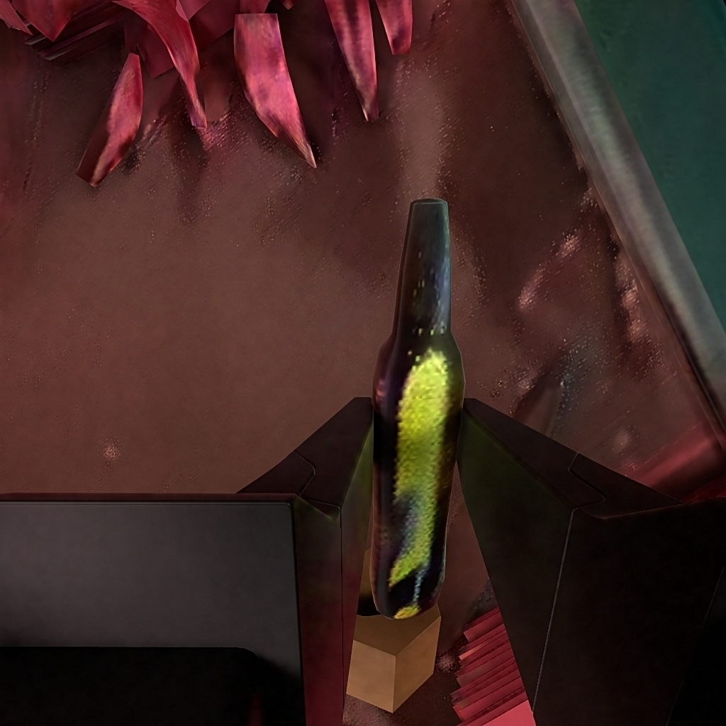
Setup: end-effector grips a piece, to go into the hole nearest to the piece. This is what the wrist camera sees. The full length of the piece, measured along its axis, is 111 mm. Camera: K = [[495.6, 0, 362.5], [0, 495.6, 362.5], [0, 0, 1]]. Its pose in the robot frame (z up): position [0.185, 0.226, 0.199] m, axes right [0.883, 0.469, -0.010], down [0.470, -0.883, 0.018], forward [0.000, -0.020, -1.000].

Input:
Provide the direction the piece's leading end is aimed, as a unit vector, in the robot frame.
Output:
[0.41, -0.77, -0.49]
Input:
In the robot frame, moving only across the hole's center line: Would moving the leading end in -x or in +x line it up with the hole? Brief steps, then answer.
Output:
Move right ≈ -6.6 mm, along [0.90, 0.43, 0.07]
Move away from the camera ≈ 13.9 mm, along [-0.18, 0.52, -0.84]
x: -6.6 × 0.9 + 13.9 × -0.18 = -8.4 mm
So: -x
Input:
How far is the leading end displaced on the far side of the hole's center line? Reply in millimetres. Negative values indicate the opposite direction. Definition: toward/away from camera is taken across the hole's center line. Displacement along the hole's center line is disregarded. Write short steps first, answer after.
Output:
Leading end at (404, 610), hole at (382, 595)
Gap along the axis ≈ 16.8 mm
Pushed straight in, it lands at (402, 641)
Its miss has a component of 44.1 px towards the camera
Scale that way ≈ 3.17 px/mm
Offset = 44.1 / 3.17 = 13.9 mm
So: -13.9
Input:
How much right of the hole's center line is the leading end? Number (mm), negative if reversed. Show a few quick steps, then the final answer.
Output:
Leading end at (404, 610), hole at (382, 595)
Gap along the axis ≈ 16.8 mm
Pushed straight in, it lands at (402, 641)
Its miss has a component of 21.5 px right
Scale that way ≈ 3.24 px/mm
Offset = 21.5 / 3.24 = 6.6 mm
So: 6.6
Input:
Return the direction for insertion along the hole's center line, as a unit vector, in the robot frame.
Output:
[0.40, -0.74, -0.54]
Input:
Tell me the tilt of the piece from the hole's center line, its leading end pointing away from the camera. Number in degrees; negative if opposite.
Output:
-4
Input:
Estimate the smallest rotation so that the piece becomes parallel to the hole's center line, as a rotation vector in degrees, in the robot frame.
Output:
[4, 2, 0]
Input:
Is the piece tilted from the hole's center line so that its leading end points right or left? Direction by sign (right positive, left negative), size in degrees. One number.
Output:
0
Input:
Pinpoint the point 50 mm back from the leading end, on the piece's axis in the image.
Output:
(413, 475)
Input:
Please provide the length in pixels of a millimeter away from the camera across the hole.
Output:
2.9
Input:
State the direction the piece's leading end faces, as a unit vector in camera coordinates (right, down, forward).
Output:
[0.00, 0.87, 0.50]
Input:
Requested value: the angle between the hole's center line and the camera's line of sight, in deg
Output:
31 deg
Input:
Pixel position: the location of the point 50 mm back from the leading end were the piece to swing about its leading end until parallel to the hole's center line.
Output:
(412, 486)
